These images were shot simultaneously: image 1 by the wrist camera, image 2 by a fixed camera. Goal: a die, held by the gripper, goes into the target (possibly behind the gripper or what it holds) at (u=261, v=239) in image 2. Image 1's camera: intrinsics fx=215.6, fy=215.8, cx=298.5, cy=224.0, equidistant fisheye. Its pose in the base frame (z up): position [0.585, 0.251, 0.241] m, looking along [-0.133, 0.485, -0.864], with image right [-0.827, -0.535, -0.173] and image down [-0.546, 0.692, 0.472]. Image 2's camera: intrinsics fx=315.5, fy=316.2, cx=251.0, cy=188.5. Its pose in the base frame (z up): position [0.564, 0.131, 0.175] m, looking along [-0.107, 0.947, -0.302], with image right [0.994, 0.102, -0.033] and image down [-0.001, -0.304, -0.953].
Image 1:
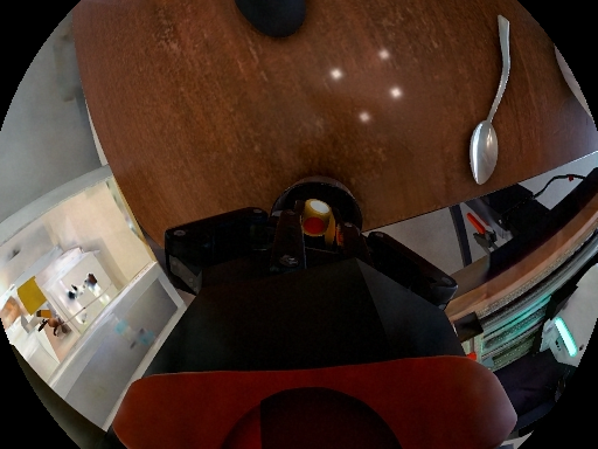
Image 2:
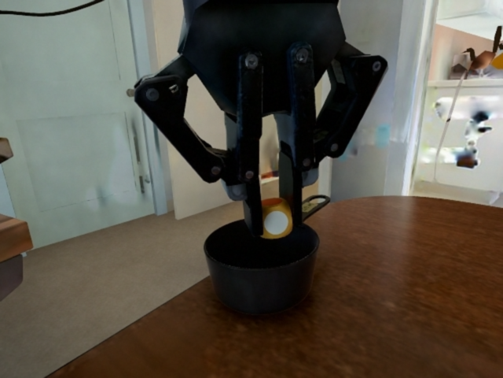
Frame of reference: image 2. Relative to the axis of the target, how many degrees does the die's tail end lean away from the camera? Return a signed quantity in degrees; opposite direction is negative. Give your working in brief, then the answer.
Leading end at [274, 232]
20 mm back along its center line: [271, 204]
If it were straight, that would be at [274, 204]
The difference has a component of 0.6 px farther from the camera
At about 0.55 px/mm, that's 0.6 / 0.55 = 1.1 mm
Its tail end leans asin(1.1 / 20) = 3° that way, so its leading end points closer to the camera
So: 3

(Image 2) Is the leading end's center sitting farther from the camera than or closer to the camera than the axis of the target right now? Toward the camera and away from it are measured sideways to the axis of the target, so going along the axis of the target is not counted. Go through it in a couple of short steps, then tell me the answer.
Image 2: leading end at [274, 232], target at [261, 239]
Image 1: leading end at [315, 210], target at [315, 224]
Let g be the gap along the axis, d the offset away from image 2's camera, and s the offset to the right in image 2
s ≈ 9.6 mm
In image 2 it looks 4.2 mm out along the axis: 0.89 g + 0.45 d - 0.01 s = 4.2
In image 1 it looks -11.2 mm out along the axis: 0.49 g + 0.82 d - 0.3 s = -11.2
Solving: g = 14.3 mm, d = -18.7 mm
So: Closer
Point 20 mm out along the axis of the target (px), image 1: [312, 236]
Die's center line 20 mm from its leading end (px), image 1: [314, 224]
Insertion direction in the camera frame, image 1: [0.17, -0.47, 0.86]
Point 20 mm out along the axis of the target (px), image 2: [260, 214]
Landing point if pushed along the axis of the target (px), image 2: [275, 252]
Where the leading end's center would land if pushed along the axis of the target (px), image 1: [317, 203]
